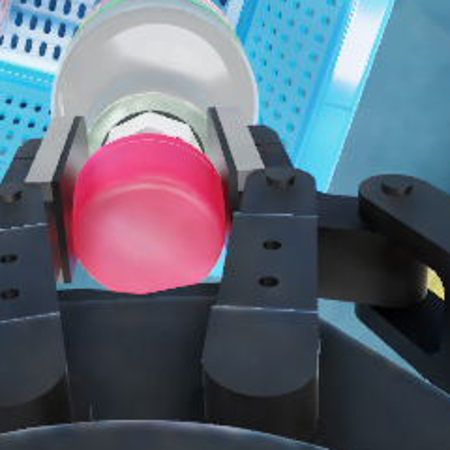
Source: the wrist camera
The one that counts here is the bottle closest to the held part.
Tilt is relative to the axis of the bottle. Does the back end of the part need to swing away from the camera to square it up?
No
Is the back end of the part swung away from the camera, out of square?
Yes
